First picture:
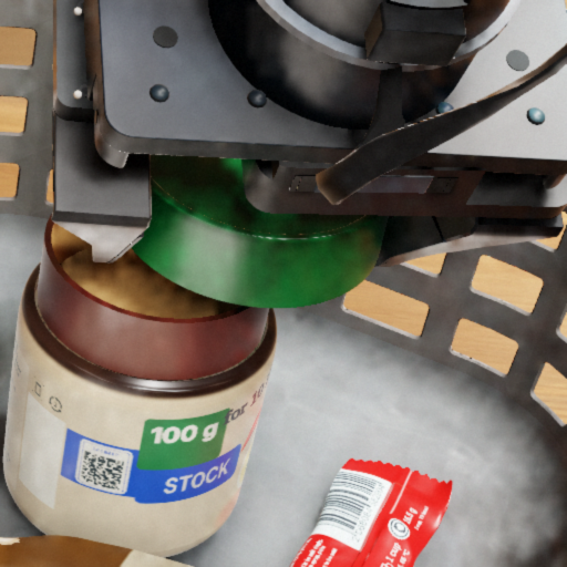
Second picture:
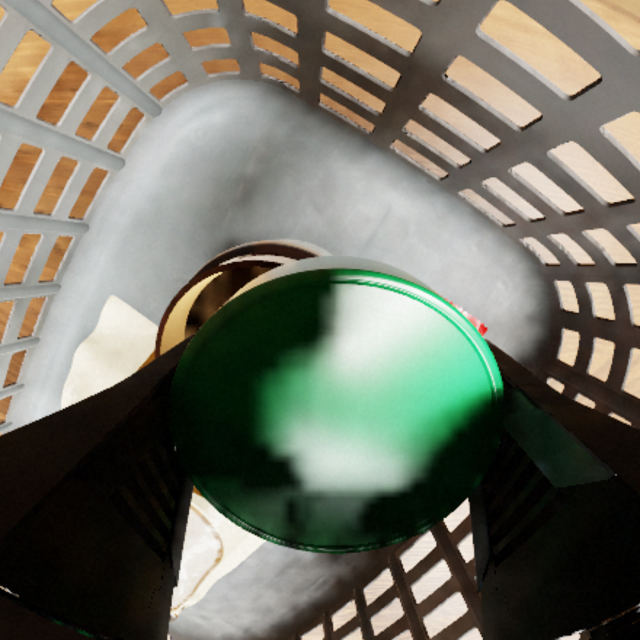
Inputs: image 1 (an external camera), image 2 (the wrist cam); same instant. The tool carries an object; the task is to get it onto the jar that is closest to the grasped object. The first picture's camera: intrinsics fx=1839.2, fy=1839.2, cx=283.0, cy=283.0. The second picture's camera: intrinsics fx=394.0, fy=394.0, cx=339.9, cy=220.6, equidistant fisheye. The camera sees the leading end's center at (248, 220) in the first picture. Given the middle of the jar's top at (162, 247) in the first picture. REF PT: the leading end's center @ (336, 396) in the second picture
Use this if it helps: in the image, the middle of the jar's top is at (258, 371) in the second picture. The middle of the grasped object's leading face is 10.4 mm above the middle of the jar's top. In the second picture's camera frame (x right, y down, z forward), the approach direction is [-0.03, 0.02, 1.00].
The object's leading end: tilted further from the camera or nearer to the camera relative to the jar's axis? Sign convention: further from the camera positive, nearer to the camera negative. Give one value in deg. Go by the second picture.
-1
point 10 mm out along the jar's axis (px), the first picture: (168, 215)
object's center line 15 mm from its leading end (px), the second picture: (337, 427)
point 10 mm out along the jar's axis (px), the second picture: (251, 386)
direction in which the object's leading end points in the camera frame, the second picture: [-0.03, 0.00, 1.00]
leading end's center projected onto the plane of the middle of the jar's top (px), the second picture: (335, 380)
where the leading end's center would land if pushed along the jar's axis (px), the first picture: (241, 253)
